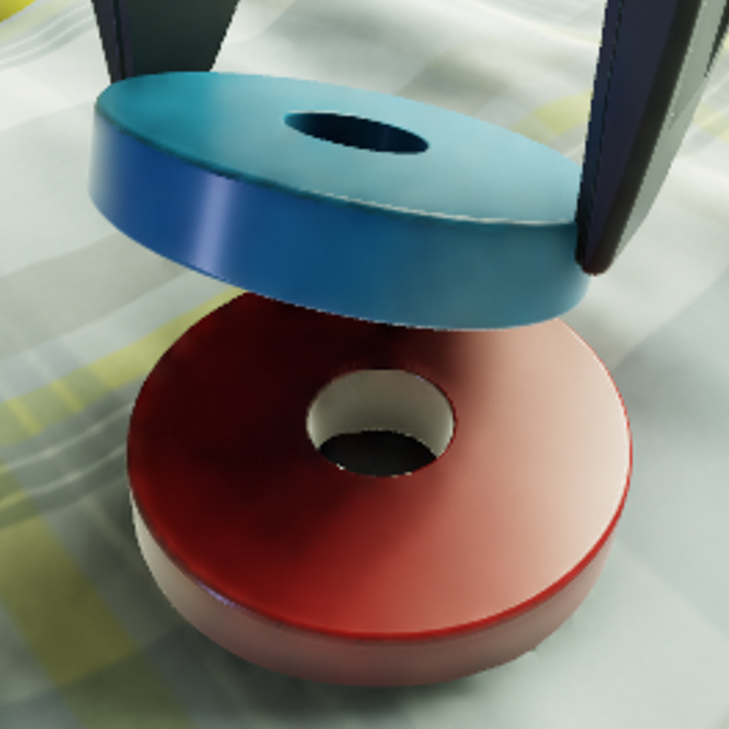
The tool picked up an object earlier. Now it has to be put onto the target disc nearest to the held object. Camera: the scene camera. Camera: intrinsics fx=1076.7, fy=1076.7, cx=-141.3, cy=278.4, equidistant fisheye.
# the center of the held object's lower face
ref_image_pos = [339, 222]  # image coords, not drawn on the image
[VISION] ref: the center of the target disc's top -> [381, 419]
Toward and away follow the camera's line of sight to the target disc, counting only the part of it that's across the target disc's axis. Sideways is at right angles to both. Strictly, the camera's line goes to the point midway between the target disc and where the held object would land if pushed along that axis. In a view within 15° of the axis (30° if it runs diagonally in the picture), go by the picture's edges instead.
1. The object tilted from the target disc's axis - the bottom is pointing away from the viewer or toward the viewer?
Toward

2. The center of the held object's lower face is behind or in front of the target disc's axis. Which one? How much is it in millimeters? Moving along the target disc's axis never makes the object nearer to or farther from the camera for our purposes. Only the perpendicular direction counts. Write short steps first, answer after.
Bottom at [339, 222], target disc at [381, 419]
Gap along the axis ≈ 12.5 mm
Pushed straight on, it lands at [341, 333]
Its miss has a component of 85.7 px away from the viewer
Scale that way ≈ 7.65 px/mm
Offset = 85.7 / 7.65 = 11.2 mm
Answer: 11.2 mm behind

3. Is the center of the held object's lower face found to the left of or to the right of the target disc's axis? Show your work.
Bottom at [339, 222], target disc at [381, 419]
Gap along the axis ≈ 12.5 mm
Pushed straight on, it lands at [341, 333]
Its miss has a component of 41.3 px to the left
Scale that way ≈ 10.9 px/mm
Offset = 41.3 / 10.9 = 3.8 mm
Answer: Left

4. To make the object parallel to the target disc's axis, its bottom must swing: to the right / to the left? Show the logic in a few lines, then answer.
Bottom at [339, 222]
10 mm back along its center line: [359, 109]
If it were straight, that would be at [334, 120]
The difference has a component of 25.1 px to the right
At about 11.79 px/mm, that's 25.1 / 11.79 = 2.1 mm
Its tail end leans asin(2.1 / 10) = 12° that way, so its bottom points to the left
Answer: Right

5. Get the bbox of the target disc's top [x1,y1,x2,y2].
[124, 259, 630, 641]

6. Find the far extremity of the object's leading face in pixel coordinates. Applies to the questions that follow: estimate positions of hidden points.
[327, 158]

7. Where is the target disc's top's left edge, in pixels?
[126, 413]

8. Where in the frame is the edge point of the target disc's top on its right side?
[633, 420]

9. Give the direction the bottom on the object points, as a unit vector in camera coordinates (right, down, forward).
[-0.04, 0.92, 0.38]
